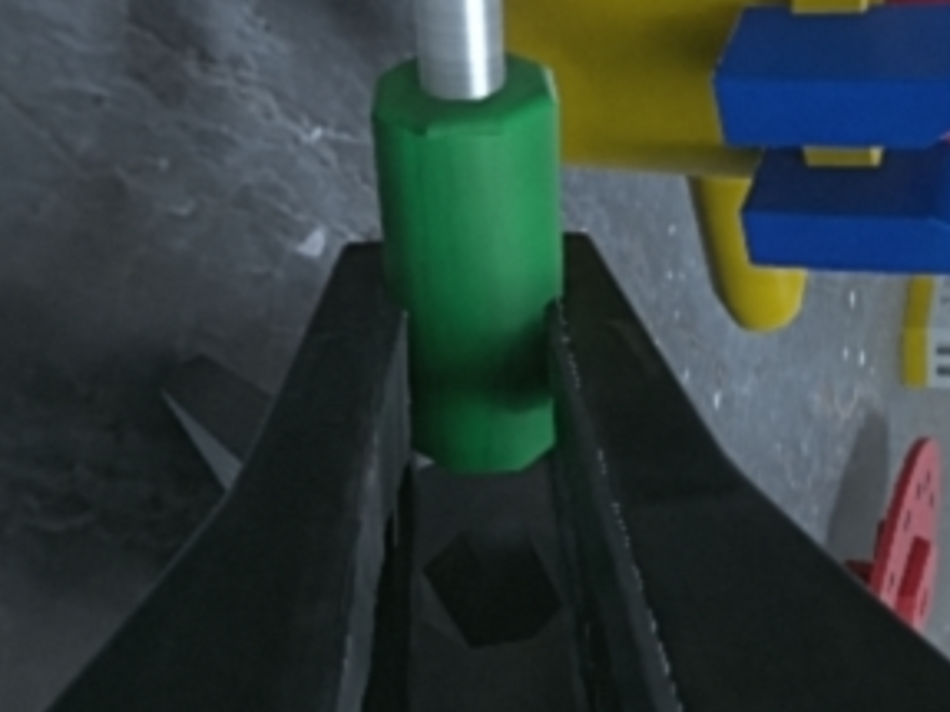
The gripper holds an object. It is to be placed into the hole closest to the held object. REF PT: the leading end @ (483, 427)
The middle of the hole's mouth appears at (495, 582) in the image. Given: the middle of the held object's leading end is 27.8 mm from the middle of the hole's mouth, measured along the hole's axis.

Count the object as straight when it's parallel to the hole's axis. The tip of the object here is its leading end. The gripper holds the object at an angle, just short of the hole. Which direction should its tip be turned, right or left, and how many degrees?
Right, 14 degrees

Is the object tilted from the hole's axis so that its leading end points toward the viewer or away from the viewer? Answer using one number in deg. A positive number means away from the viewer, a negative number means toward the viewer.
-4

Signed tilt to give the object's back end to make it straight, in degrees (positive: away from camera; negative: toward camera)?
-4°

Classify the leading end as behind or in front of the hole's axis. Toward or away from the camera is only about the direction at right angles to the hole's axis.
in front

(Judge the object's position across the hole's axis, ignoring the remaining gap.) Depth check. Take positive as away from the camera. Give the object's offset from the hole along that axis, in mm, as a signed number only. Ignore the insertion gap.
-3.4
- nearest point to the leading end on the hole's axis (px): (413, 425)
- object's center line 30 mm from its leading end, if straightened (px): (372, 169)
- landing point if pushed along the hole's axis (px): (556, 585)
